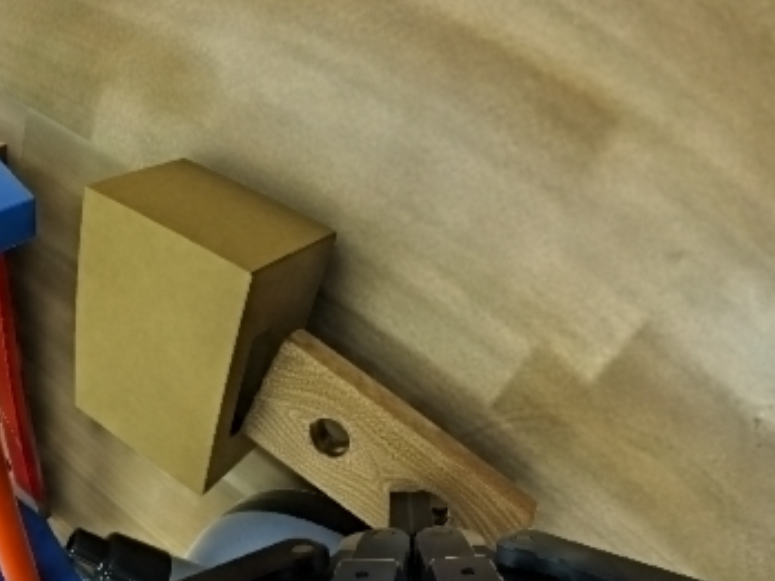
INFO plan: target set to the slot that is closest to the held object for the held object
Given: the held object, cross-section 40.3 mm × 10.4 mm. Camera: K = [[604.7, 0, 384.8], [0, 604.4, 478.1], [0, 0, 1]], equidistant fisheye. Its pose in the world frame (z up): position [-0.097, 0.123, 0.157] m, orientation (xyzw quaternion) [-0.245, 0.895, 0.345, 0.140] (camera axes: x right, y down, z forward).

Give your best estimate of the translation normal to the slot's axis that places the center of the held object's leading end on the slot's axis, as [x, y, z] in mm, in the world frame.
[0.0, 0.8, 5.2]

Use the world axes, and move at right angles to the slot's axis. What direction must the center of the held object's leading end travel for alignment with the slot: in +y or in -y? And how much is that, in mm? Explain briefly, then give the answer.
Move down in the image ≈ 4.1 mm, along [0.00, 0.74, 0.67]
Move away from the camera ≈ -3.3 mm, along [0.00, 0.67, -0.74]
y: 4.1 × 0.74 + -3.3 × 0.67 = 0.8 mm
Answer: +y, 0.8 mm

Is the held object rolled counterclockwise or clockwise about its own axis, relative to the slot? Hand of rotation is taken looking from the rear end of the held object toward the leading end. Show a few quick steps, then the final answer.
Across its leading end, its midline runs from (246, 422) to (292, 331)
Matched to the slot, that would run from (248, 420) to (290, 333)
So it's rolled about 3° clockwise
Answer: Clockwise

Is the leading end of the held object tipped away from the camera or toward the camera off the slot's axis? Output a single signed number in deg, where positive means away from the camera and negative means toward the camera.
-7

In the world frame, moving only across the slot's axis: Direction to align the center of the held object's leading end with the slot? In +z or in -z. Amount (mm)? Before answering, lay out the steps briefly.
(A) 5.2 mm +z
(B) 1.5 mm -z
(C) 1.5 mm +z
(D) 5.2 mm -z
Move down in the image ≈ 4.1 mm, along [0.00, 0.74, 0.67]
Move away from the camera ≈ -3.3 mm, along [0.00, 0.67, -0.74]
z: 4.1 × 0.67 + -3.3 × -0.74 = 5.2 mm
Answer: A

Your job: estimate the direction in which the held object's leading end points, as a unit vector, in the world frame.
[0.99, -0.14, 0.05]

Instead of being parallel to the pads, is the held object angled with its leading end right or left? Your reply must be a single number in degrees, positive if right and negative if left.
-52

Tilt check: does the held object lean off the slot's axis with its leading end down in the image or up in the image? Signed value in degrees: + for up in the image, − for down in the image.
4

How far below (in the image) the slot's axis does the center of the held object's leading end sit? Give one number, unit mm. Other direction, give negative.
-4.1

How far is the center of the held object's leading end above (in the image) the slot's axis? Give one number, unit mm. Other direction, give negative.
4.1
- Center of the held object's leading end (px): (267, 380)
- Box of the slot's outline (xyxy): [227, 323, 275, 440]
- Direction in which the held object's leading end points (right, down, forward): [-0.81, -0.59, -0.05]
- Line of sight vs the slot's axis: 70 degrees
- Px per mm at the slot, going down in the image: 3.3
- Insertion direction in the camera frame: [-0.84, -0.53, 0.08]
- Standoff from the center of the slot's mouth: 2.8 mm
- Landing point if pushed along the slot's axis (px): (260, 375)
